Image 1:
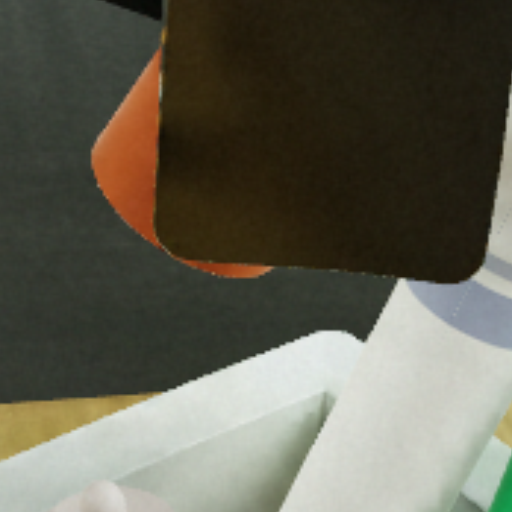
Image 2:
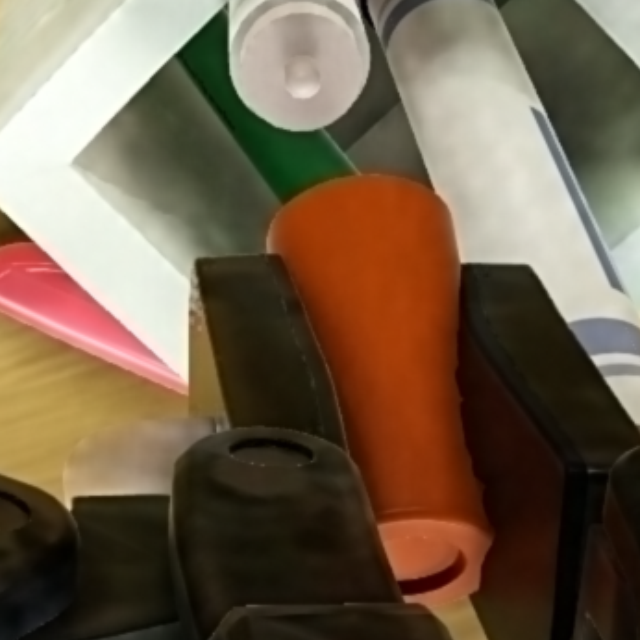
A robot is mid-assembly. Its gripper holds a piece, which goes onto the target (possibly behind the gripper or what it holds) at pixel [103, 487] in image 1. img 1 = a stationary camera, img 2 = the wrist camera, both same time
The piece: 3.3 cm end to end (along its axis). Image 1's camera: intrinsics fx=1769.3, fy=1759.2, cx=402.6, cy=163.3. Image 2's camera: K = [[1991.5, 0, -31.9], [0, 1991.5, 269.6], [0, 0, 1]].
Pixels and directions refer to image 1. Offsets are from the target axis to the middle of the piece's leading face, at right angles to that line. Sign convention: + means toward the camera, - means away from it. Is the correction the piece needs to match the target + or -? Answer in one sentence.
The correction is +.
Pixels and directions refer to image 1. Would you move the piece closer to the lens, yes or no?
Yes
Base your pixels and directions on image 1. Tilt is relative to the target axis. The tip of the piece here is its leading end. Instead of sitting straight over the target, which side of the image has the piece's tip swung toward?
Left
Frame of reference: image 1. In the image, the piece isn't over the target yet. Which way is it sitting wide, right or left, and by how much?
Right, 4.8 mm
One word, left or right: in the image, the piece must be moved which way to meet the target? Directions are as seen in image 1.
left
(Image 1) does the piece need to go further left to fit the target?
yes
